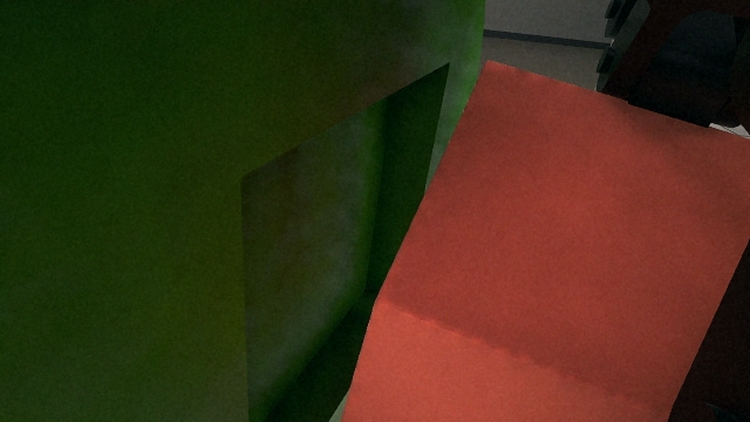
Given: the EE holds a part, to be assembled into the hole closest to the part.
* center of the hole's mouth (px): (362,274)
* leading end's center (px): (398,297)
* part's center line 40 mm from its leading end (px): (619,382)
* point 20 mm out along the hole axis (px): (456,311)
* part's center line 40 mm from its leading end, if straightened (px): (633,390)
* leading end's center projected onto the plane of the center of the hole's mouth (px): (350,277)
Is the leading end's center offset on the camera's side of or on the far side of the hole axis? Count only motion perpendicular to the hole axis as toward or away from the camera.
camera's side
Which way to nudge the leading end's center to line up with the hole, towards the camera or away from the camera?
away
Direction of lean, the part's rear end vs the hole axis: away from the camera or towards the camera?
away
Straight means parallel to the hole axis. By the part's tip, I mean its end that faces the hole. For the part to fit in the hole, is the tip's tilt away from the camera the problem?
No
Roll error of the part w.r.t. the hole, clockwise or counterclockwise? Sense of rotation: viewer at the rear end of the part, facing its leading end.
counterclockwise
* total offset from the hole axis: 7 mm
